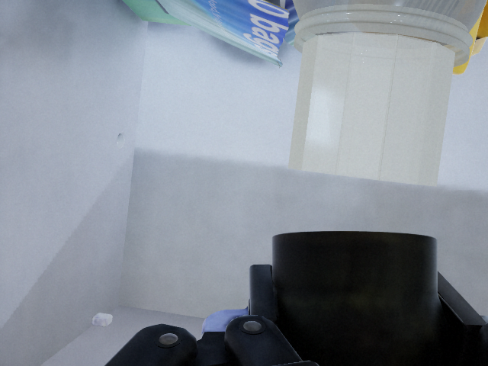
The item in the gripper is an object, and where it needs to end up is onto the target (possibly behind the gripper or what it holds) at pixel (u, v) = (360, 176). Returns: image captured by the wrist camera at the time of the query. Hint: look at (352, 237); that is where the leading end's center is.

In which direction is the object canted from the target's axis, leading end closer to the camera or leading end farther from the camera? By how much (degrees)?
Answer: 12° farther
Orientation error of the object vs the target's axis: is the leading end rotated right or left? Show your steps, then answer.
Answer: Leading end at (352, 237)
30 mm back along its center line: (354, 344)
If it were straight, that would be at (339, 338)
The difference has a component of 15.3 px right
At about 3.57 px/mm, that's 15.3 / 3.57 = 4.3 mm
Its back end leans asin(4.3 / 30) = 8° that way, so its leading end points left
Final answer: left
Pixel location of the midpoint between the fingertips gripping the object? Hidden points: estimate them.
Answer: (341, 290)
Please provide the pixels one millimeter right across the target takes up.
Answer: 3.6
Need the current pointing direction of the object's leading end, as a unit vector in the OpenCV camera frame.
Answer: [0.02, -0.98, 0.18]
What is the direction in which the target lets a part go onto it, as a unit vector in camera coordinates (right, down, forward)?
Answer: [0.12, -0.99, -0.06]
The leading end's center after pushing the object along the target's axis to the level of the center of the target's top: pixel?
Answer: (360, 176)
